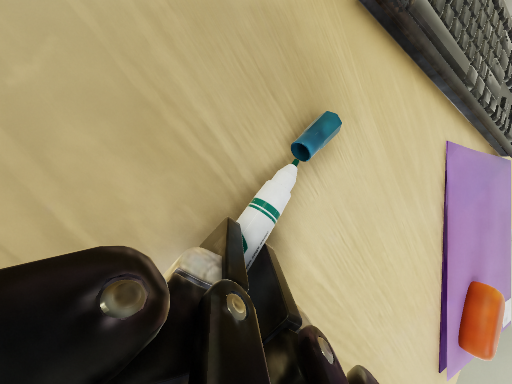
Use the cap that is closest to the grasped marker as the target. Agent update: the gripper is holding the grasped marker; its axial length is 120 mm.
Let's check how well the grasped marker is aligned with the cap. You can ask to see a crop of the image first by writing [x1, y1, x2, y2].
[240, 110, 340, 210]
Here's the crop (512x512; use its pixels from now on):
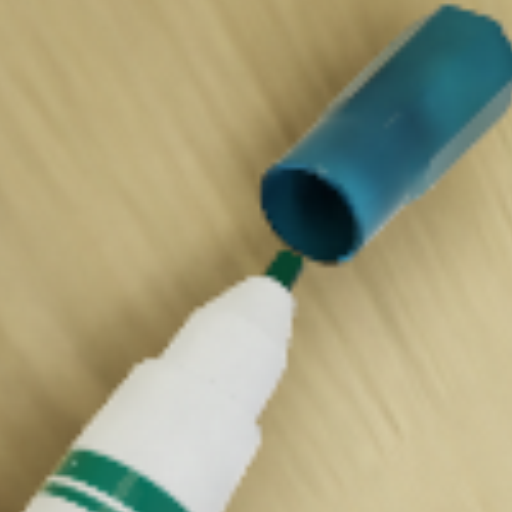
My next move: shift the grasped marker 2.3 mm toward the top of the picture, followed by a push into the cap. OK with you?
Not yet. Swing the grasped marker's tail end 10° toward the top of the picture, pivoting on its leading end. Then make that move, and push it straight in.
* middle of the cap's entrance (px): (308, 216)
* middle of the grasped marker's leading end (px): (297, 254)
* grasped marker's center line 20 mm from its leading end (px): (214, 380)
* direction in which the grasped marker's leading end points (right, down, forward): [0.55, -0.77, 0.33]
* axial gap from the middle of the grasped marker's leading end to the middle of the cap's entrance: 3.6 mm
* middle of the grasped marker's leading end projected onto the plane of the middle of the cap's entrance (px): (315, 236)
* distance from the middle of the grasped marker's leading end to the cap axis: 2.8 mm
